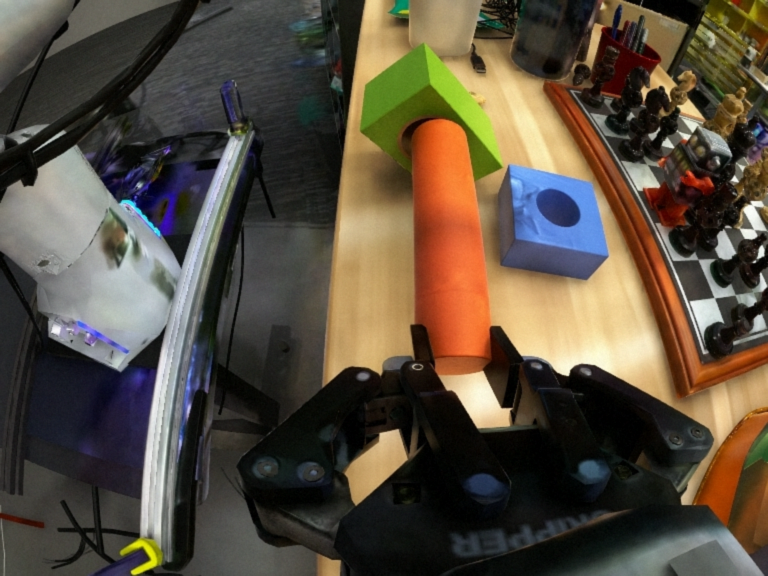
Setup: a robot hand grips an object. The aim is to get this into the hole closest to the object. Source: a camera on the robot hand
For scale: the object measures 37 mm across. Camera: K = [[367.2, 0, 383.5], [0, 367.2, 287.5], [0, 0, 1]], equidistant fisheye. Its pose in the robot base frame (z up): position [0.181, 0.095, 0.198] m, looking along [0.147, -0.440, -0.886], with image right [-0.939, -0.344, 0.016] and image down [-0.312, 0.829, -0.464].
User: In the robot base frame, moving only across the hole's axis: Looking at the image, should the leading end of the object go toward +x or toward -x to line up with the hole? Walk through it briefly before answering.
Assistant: Move to the right ≈ -5.7 mm, along [-0.93, -0.32, 0.20]
Move further from the camera ≈ 5.2 mm, along [-0.19, -0.06, -0.98]
x: -5.7 × -0.93 + 5.2 × -0.19 = 4.3 mm
So: +x

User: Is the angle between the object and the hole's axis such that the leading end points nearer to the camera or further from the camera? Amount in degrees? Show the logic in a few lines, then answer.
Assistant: Leading end at (439, 140)
50 mm back along its center line: (444, 195)
If it were straight, that would be at (445, 194)
The difference has a component of 1.3 px further from the camera
At about 1.14 px/mm, that's 1.3 / 1.14 = 1.1 mm
Its back end leans asin(1.1 / 50) = 1° that way, so its leading end points nearer to the camera
So: Nearer, 1°

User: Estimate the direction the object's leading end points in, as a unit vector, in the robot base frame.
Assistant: [0.32, -0.95, 0.02]

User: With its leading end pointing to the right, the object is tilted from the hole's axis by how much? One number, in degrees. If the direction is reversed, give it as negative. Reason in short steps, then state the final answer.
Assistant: Leading end at (439, 140)
50 mm back along its center line: (444, 195)
If it were straight, that would be at (445, 194)
The difference has a component of 1.1 px to the left
At about 1.72 px/mm, that's 1.1 / 1.72 = 0.6 mm
Its back end leans asin(0.6 / 50) = 1° that way, so its leading end points to the right
So: 1

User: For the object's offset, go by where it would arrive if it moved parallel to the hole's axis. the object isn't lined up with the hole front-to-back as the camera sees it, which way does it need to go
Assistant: back, away from the camera

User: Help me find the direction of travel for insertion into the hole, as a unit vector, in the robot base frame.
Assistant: [0.32, -0.95, 0.00]

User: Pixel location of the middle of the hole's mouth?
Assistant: (430, 141)

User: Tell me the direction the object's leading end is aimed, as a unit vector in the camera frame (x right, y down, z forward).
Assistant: [0.03, -0.90, 0.44]

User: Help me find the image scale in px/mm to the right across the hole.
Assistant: 1.5

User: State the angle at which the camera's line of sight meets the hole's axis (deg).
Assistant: 40°

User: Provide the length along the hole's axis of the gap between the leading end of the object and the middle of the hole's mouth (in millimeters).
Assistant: 5.8 mm

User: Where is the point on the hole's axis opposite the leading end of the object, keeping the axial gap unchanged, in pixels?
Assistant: (431, 146)

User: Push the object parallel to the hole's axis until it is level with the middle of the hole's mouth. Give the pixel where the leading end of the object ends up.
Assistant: (438, 134)
